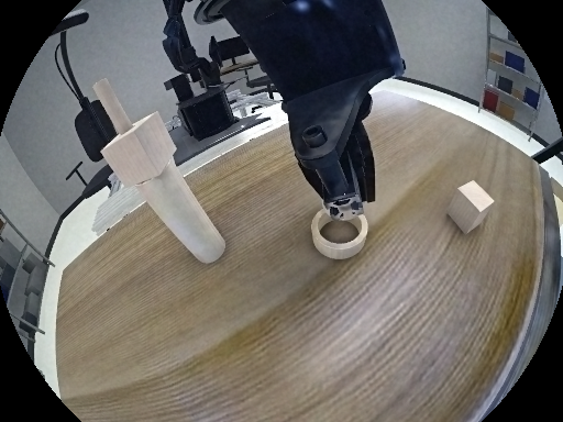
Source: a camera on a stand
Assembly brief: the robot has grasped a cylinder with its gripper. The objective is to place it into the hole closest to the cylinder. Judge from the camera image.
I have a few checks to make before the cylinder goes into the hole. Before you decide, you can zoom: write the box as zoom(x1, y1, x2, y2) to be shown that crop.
zoom(300, 160, 410, 270)
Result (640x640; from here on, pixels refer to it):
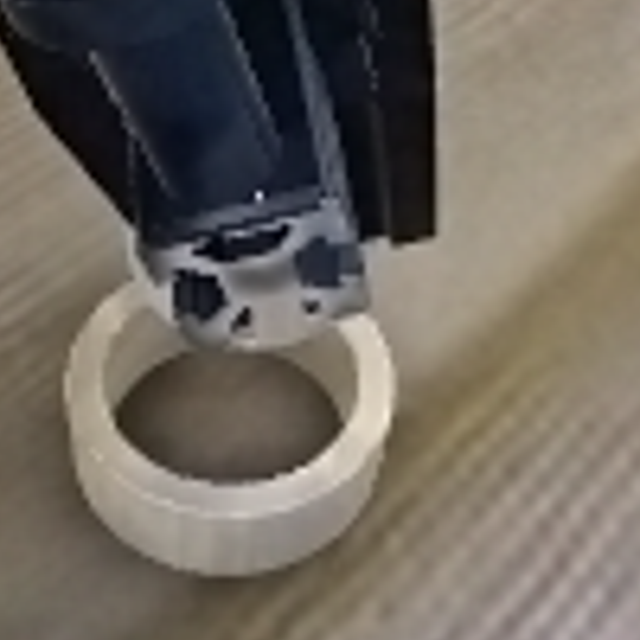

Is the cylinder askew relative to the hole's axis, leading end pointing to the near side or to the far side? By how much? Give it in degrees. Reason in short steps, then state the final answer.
Leading end at (250, 245)
10 mm back along its center line: (252, 190)
If it were straight, that would be at (251, 182)
The difference has a component of 7.2 px to the near side
At about 6.09 px/mm, that's 7.2 / 6.09 = 1.2 mm
Its rear end leans asin(1.2 / 10) = 7° that way, so its leading end points to the far side
Final answer: far side, 7°

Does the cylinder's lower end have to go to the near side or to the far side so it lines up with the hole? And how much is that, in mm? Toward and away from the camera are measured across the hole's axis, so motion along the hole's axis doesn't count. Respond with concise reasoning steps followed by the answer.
Leading end at (250, 245), hole at (230, 372)
Gap along the axis ≈ 16.5 mm
Pushed straight in, it lands at (246, 335)
Its miss has a component of 37.6 px to the far side
Scale that way ≈ 6.13 px/mm
Offset = 37.6 / 6.13 = 6.1 mm
Final answer: near side, 6.1 mm

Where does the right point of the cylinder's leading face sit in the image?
(371, 250)

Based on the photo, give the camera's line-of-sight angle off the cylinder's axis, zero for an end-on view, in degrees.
38°

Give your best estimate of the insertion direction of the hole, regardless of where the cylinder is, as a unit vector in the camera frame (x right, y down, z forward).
[0.20, 0.67, 0.72]
